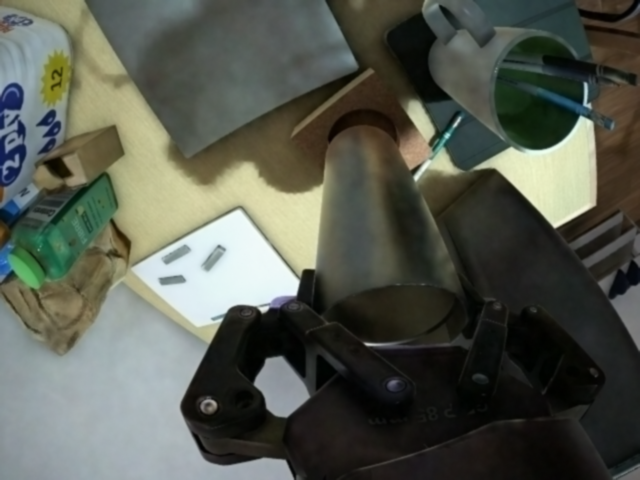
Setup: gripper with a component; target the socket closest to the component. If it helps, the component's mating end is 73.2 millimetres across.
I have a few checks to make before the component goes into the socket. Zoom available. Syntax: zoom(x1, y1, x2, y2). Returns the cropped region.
zoom(200, 70, 570, 440)
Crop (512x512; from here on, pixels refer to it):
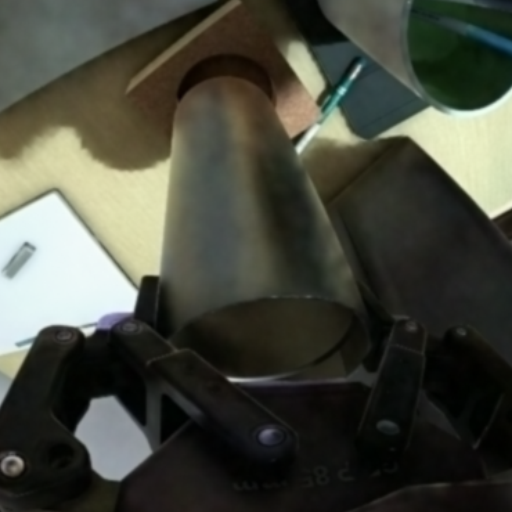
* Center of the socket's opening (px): (227, 101)
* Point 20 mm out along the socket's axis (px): (229, 111)
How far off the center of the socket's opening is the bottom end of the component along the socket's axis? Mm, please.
Can't tell exactly at this size: probably 0 to 29 mm. A closer look would help.
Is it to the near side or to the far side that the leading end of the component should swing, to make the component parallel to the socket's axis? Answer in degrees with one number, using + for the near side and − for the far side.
-1.5
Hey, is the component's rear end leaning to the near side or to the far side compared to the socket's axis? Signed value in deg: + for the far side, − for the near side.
1.5
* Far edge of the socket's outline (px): (236, 144)
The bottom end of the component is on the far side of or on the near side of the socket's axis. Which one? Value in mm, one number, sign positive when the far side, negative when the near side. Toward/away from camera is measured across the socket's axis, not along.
7.4
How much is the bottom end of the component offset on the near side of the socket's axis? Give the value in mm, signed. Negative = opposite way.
-7.4
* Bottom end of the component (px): (224, 123)
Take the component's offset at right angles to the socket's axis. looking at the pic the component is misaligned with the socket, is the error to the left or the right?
to the left
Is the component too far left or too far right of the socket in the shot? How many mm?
Left, 5.1 mm
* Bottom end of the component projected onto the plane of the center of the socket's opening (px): (222, 111)
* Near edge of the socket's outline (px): (216, 54)
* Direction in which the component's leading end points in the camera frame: [0.04, -0.66, 0.75]
